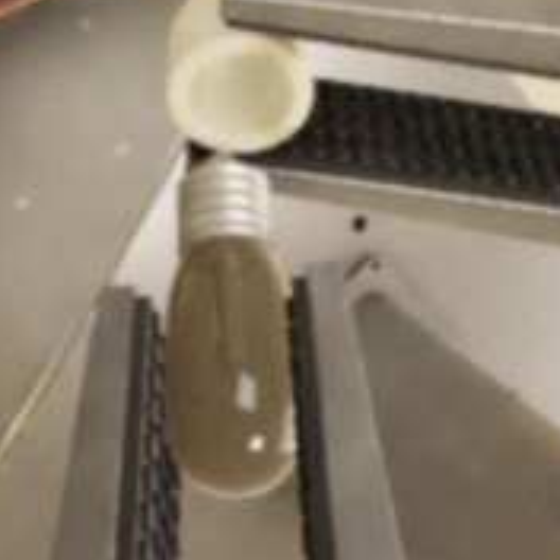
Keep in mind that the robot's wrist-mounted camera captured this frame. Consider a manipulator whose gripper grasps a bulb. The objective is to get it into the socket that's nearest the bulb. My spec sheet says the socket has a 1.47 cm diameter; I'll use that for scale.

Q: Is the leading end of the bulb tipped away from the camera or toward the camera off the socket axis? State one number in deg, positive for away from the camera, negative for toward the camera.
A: -15
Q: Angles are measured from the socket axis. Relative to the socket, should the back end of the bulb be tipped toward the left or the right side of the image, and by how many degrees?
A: Toward the left side, 3 degrees
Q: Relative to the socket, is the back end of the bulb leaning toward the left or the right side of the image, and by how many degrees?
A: Toward the right side, 3 degrees
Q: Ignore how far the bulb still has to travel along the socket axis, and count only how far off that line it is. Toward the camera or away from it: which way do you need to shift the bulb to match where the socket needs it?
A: Toward
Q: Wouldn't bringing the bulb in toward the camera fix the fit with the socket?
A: Yes
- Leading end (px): [221, 158]
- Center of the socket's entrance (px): [239, 98]
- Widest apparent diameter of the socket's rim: 105 px
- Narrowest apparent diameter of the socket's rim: 83 px
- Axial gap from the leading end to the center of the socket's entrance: 0.0016 m
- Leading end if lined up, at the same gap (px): [239, 105]
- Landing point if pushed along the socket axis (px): [221, 151]
